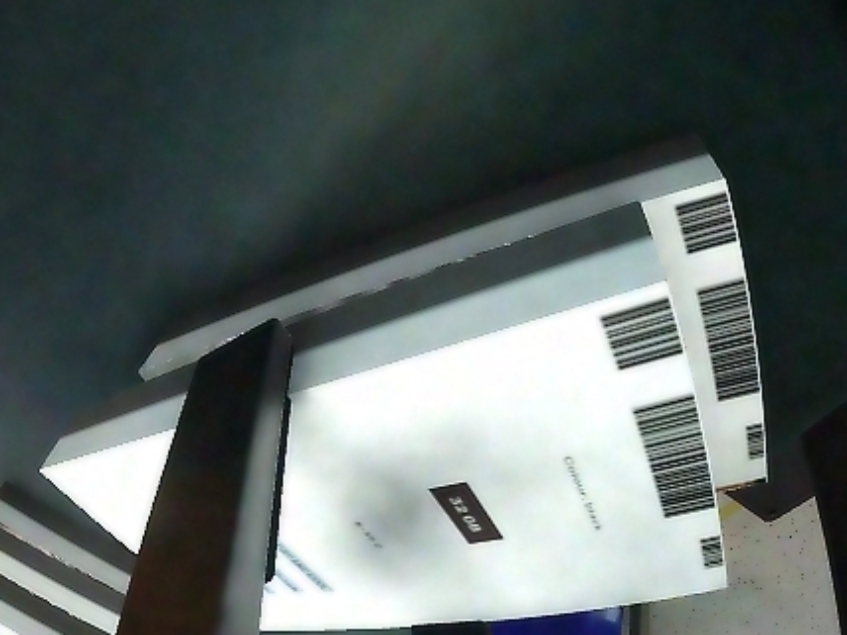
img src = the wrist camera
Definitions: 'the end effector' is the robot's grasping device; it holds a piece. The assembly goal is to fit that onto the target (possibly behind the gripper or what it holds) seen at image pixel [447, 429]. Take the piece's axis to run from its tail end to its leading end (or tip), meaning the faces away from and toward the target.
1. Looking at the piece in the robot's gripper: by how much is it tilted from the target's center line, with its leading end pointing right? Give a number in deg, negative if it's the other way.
-1.5
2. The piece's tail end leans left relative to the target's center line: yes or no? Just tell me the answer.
No
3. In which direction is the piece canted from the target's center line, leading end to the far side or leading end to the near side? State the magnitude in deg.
0.4° to the far side
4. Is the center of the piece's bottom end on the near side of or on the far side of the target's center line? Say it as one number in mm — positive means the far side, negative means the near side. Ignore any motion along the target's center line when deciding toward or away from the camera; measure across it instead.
6.2
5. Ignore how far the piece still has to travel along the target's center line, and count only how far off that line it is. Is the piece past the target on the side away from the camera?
Yes
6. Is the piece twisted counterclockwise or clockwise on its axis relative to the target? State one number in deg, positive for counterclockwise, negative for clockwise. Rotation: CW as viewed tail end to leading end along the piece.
1.1
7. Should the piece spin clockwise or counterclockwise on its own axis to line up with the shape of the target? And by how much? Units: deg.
1.1° clockwise
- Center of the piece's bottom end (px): [377, 459]
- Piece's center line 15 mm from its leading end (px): [364, 508]
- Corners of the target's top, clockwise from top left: [134, 372], [727, 177], [768, 483], [300, 548]
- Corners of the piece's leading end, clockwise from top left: [79, 408], [639, 199], [716, 504], [255, 571]
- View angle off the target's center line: 48.3°
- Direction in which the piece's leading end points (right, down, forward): [0.25, -0.68, 0.69]
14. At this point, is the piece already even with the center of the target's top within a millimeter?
No
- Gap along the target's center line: 9.4 mm
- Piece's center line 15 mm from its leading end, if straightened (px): [363, 508]
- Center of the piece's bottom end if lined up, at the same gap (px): [441, 458]
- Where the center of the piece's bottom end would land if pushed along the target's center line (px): [386, 431]
